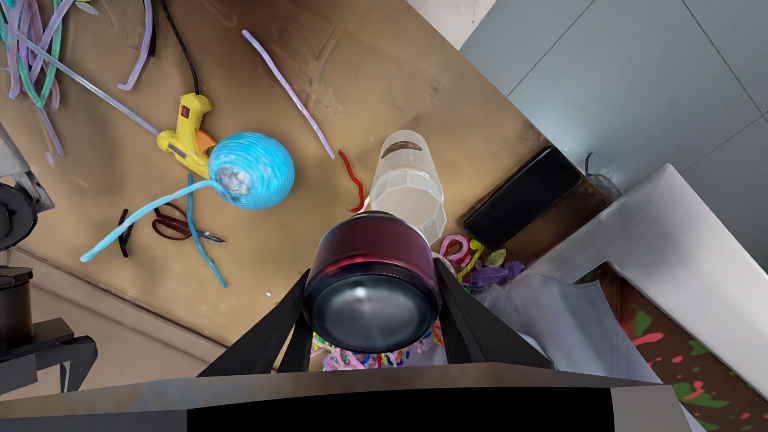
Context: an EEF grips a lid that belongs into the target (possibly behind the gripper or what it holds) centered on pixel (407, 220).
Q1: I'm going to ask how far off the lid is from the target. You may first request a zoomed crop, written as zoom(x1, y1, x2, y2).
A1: zoom(260, 130, 510, 380)
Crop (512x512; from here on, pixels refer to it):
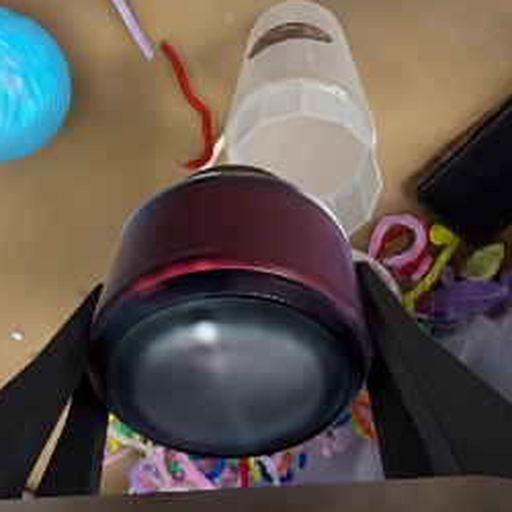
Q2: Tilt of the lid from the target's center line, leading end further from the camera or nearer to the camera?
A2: nearer
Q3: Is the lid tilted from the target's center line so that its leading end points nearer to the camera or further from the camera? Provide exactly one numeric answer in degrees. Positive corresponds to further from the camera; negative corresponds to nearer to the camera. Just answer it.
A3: -3
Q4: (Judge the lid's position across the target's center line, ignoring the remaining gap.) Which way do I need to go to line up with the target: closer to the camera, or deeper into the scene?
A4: Deeper into the scene.
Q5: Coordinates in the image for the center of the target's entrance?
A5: (301, 186)
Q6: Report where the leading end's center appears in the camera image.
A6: (235, 220)
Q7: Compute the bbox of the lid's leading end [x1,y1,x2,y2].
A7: [166, 161, 304, 272]
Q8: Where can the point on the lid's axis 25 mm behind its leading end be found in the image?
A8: (233, 270)
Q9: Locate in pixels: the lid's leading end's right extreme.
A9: (304, 222)
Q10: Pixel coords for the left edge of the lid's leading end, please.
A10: (165, 219)
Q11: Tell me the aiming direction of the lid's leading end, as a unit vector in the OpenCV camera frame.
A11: [-0.01, -0.52, 0.86]
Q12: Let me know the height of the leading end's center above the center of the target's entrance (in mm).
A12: 32.5 mm
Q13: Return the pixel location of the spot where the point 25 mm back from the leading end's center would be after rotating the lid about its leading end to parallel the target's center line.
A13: (227, 266)
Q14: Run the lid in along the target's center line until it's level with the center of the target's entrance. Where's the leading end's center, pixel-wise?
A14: (242, 175)
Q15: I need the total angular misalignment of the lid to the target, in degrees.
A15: 5 degrees
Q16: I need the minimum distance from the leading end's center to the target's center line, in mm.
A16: 23.5 mm
